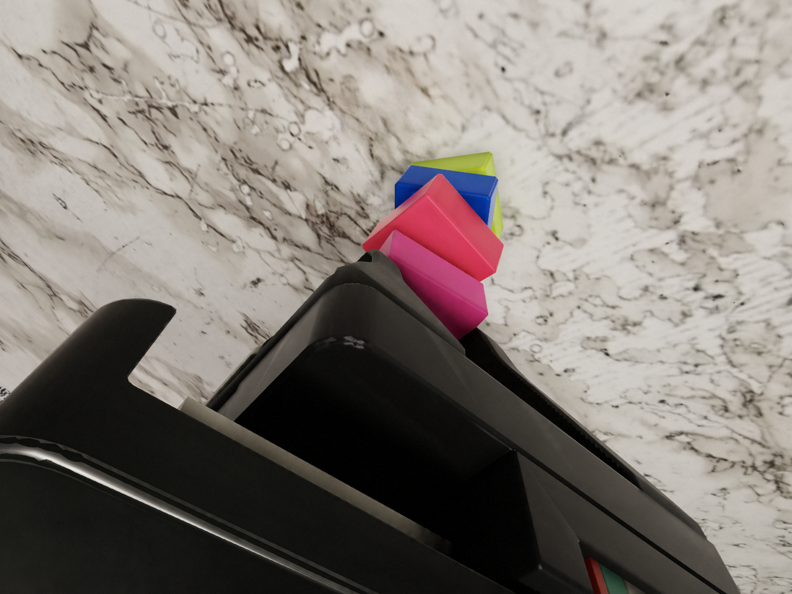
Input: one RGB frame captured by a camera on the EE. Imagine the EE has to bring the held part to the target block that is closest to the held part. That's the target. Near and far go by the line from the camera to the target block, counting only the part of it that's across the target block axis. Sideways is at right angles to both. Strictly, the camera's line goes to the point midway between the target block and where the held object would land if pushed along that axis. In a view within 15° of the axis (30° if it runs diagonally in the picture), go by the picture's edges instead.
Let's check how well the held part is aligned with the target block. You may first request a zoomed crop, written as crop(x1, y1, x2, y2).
crop(280, 140, 560, 420)
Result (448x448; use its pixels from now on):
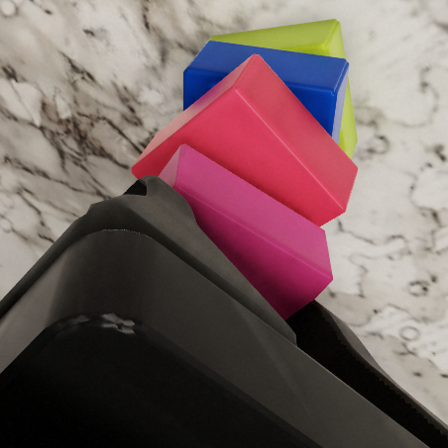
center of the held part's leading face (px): [207, 248]
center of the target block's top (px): [233, 191]
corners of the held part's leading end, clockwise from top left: [182, 140], [327, 230], [227, 338], [92, 264]
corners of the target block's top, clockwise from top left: [126, 171], [234, 84], [349, 212], [232, 280]
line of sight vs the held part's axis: 33°
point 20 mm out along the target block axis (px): [200, 254]
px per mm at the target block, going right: 5.4
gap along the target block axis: 12.1 mm
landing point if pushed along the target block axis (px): [226, 211]
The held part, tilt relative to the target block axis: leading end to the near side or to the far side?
far side
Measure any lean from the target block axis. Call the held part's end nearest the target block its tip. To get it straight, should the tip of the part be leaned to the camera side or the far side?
Lean it 10° to the camera side.
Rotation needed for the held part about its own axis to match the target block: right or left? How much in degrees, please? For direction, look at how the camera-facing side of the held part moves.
12° right
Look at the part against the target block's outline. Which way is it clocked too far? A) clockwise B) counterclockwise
B
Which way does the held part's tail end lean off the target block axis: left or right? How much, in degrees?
13° right
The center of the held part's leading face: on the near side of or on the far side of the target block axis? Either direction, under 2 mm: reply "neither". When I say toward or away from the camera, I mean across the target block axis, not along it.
far side
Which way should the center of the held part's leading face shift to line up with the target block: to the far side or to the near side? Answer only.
near side
